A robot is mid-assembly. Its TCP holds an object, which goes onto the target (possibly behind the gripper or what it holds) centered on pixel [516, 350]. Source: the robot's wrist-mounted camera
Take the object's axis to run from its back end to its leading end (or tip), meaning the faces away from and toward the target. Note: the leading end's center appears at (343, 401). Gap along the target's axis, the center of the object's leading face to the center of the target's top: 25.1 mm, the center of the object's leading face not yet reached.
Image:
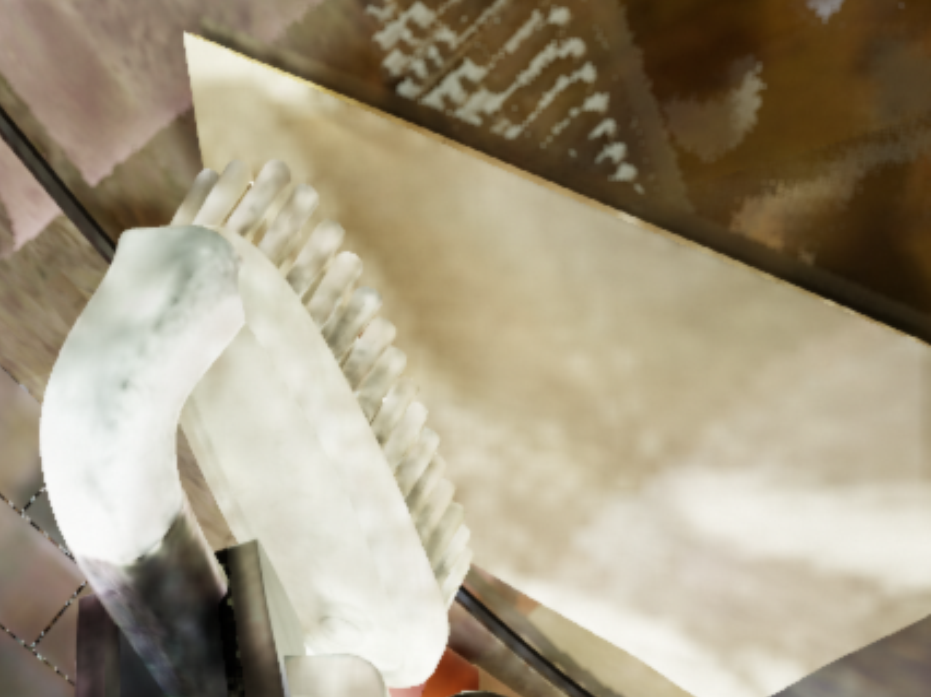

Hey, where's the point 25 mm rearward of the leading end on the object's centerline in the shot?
(281, 492)

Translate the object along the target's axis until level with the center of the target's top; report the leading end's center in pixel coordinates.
(412, 311)

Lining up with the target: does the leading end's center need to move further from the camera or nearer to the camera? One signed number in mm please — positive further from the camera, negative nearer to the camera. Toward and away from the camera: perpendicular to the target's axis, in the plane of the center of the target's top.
-9.2

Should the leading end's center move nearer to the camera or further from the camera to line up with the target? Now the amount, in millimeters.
Nearer, 9.2 mm

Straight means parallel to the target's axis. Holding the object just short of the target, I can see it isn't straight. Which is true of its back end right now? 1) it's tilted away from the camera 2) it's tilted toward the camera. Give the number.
2

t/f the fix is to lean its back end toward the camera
false

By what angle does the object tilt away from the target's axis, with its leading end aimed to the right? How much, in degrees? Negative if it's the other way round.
-3.6

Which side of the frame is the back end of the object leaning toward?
Right
